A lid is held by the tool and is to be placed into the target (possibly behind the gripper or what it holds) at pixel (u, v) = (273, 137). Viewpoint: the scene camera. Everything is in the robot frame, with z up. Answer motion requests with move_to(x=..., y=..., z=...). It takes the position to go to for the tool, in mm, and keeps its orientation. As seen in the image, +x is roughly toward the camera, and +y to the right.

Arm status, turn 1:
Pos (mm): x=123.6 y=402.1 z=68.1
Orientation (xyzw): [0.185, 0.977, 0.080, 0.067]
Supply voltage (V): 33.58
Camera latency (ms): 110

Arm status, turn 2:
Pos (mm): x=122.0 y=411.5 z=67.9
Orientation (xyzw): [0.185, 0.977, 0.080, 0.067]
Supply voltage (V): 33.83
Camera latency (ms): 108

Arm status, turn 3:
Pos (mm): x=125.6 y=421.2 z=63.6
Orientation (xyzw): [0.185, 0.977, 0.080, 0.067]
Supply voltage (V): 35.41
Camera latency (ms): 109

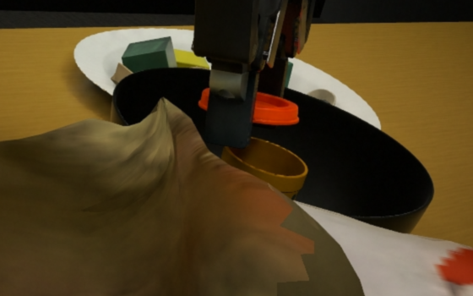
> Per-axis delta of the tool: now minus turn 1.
x=2.0 y=19.1 z=-4.5
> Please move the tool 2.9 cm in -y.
move_to(x=125.6, y=392.2, z=63.6)
